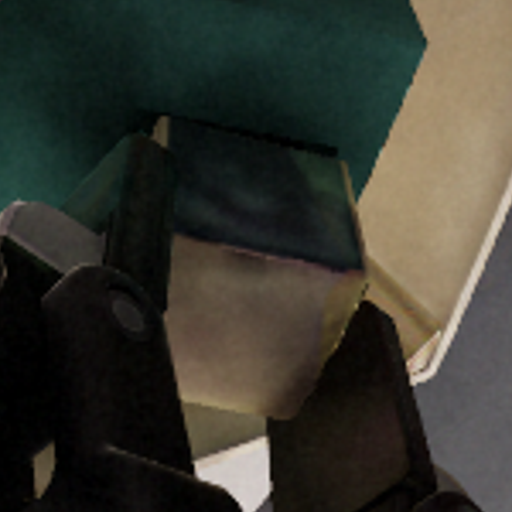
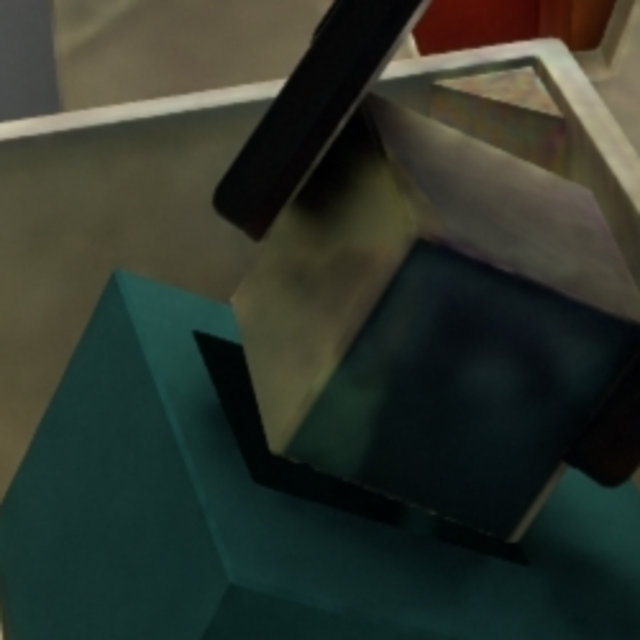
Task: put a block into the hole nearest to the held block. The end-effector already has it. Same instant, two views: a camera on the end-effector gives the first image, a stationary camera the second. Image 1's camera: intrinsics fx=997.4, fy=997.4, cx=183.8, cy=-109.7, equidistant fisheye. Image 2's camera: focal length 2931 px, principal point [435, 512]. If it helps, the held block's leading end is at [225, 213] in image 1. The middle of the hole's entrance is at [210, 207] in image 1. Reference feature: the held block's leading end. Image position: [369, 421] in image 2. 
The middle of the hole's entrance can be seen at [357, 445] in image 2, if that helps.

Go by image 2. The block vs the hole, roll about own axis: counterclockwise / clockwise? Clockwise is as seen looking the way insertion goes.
clockwise

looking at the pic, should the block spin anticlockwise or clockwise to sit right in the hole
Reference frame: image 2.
anticlockwise

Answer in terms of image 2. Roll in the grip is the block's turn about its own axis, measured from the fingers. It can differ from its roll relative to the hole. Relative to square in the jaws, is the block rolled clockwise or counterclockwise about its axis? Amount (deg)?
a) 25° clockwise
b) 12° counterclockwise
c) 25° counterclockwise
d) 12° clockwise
c

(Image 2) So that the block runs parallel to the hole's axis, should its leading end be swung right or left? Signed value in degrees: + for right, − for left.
+4

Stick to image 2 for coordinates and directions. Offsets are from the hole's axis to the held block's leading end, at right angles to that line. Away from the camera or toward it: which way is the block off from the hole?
toward

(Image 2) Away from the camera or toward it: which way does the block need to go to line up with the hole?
away

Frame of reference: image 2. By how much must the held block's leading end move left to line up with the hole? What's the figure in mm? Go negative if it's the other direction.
-0.1

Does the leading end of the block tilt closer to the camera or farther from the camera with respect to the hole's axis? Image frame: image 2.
farther

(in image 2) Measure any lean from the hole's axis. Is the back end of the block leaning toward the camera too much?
Yes
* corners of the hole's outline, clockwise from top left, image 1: [133, 106], [340, 147], [276, 291], [89, 258]
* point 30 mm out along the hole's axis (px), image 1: [216, 349]
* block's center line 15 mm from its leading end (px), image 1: [227, 275]
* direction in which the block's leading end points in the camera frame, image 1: [0.01, -0.30, 0.95]
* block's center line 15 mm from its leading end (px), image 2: [442, 307]
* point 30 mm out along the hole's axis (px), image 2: [488, 200]
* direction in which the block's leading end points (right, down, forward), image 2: [-0.50, 0.76, 0.42]
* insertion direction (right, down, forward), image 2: [-0.45, 0.81, 0.38]
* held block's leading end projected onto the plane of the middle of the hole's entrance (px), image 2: [351, 455]
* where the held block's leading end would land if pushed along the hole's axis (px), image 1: [224, 196]

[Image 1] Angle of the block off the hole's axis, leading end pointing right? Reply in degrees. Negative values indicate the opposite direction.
+1

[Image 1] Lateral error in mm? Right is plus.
2.3 mm
